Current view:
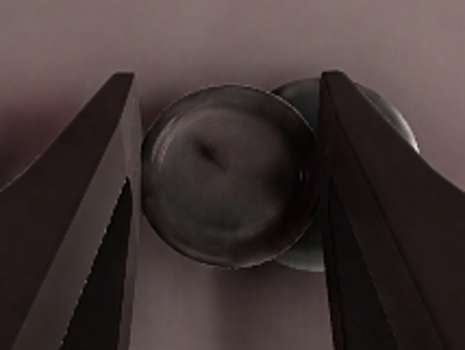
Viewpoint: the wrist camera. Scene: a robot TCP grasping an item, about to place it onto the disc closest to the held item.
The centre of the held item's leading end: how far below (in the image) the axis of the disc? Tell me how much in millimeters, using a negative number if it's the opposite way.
1.0
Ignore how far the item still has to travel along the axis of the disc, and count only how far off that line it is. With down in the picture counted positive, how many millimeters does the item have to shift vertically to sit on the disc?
-1.0 mm
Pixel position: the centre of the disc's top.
(321, 171)
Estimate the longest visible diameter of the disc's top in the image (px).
199 px
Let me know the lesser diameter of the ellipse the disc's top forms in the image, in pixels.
190 px
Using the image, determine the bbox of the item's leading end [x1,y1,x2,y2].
[137, 88, 322, 268]
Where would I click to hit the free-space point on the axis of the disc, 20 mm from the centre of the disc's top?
(325, 145)
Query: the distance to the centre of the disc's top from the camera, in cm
12.7 cm
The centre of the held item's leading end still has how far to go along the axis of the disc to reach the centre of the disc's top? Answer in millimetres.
Hard to tell from nearly end-on: probably 0 to 11 mm. A look from the side would settle it.
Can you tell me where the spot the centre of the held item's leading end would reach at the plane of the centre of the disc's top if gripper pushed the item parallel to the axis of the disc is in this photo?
(231, 180)
